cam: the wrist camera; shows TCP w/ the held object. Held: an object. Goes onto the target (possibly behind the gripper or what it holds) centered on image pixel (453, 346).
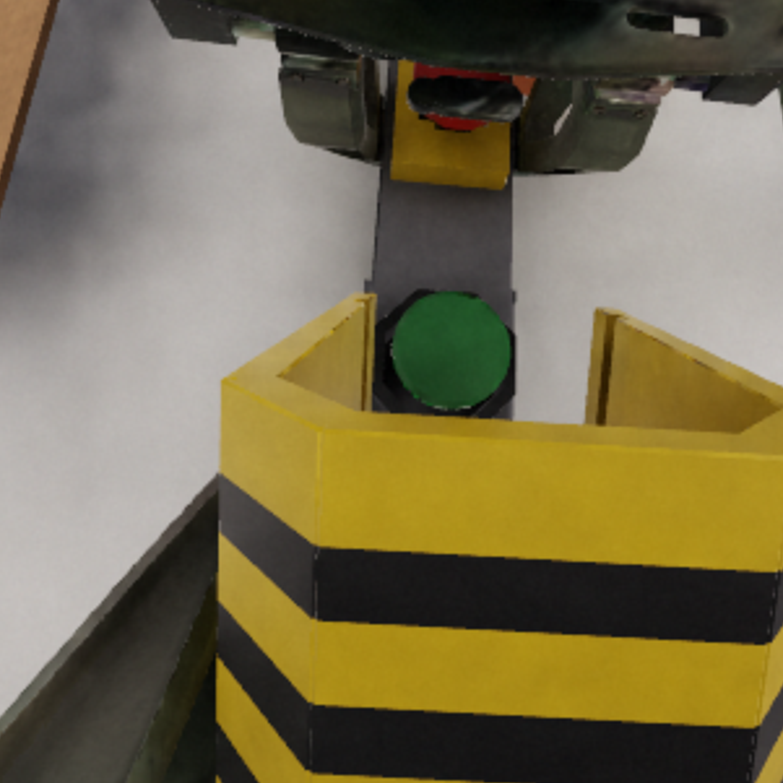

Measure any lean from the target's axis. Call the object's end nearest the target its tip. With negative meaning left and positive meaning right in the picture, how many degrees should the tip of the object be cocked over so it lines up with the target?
-6.3°
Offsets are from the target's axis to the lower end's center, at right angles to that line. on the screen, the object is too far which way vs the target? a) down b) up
a
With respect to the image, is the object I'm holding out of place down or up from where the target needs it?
down
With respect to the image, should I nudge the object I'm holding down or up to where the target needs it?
up
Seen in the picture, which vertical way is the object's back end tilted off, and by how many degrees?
Down, 23.2°
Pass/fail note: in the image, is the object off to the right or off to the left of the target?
Off to the right
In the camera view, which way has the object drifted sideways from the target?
To the right
